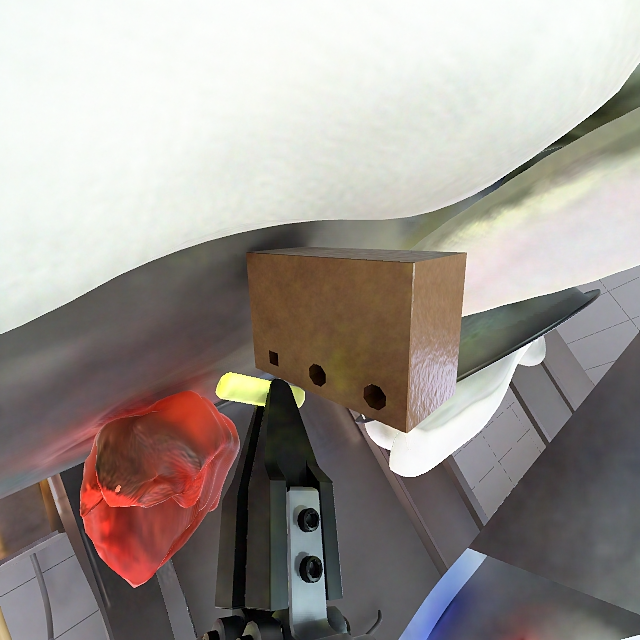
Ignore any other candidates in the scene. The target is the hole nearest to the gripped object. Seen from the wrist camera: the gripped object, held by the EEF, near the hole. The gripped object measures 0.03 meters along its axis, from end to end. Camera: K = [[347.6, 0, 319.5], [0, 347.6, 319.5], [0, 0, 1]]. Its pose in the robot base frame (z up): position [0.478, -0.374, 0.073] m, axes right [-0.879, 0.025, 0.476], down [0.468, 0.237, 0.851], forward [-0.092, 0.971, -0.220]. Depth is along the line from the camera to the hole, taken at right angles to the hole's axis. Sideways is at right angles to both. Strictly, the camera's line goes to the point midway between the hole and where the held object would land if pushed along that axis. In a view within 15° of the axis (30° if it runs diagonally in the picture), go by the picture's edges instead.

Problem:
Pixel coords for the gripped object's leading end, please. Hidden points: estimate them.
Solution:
(300, 399)
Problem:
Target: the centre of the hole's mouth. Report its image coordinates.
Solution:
(317, 375)
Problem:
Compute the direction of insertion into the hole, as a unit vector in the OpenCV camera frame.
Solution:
[0.69, -0.21, 0.69]
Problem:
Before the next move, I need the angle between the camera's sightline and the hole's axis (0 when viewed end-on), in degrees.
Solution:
50°
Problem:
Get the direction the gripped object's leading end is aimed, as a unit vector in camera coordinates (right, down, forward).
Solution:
[0.82, 0.28, 0.50]
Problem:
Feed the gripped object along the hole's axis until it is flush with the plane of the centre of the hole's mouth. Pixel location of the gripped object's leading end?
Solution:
(322, 388)
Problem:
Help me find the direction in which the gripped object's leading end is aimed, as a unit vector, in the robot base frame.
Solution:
[-0.64, 0.57, 0.52]
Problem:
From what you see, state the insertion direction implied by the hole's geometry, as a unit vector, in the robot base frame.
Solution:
[-0.77, 0.63, 0.00]
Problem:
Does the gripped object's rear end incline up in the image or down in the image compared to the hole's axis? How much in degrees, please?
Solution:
Up, 31°
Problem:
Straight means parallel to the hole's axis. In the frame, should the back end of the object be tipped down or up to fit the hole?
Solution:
down
